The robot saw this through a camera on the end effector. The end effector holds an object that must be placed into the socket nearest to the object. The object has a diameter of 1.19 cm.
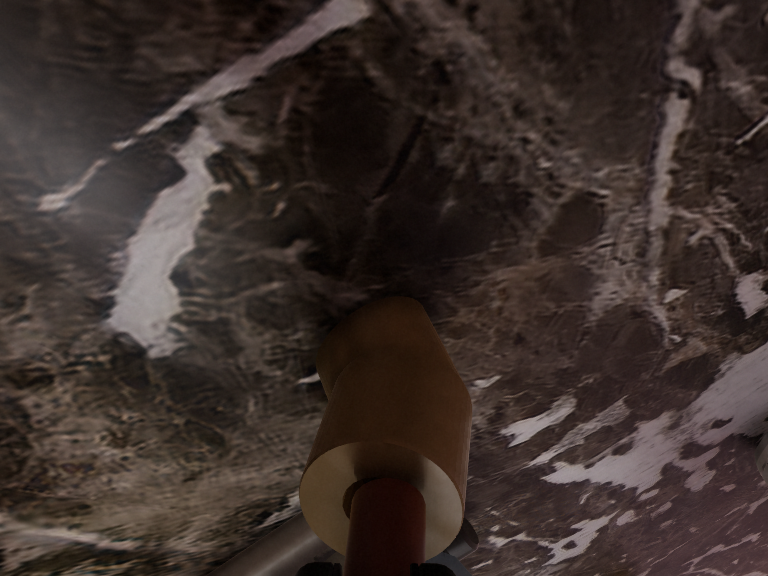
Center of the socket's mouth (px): (379,507)
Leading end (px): (389,500)
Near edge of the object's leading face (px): (394,473)
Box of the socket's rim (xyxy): [342, 477, 417, 535]
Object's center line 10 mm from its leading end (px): (385,548)
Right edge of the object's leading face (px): (425,506)
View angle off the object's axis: 44°
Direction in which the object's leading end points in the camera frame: [0.05, -0.48, 0.88]
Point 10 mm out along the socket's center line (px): (369,552)
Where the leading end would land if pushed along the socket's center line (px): (391,489)
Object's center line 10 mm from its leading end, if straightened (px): (379,547)
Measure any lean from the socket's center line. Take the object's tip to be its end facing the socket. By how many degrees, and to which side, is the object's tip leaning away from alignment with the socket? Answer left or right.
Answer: 6 degrees, left
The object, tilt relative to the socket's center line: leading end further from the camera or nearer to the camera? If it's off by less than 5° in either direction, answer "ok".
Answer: ok
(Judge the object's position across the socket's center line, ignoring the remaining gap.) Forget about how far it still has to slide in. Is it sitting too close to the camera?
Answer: Yes
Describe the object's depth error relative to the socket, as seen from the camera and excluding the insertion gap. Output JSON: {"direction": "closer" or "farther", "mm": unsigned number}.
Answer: {"direction": "closer", "mm": 4}
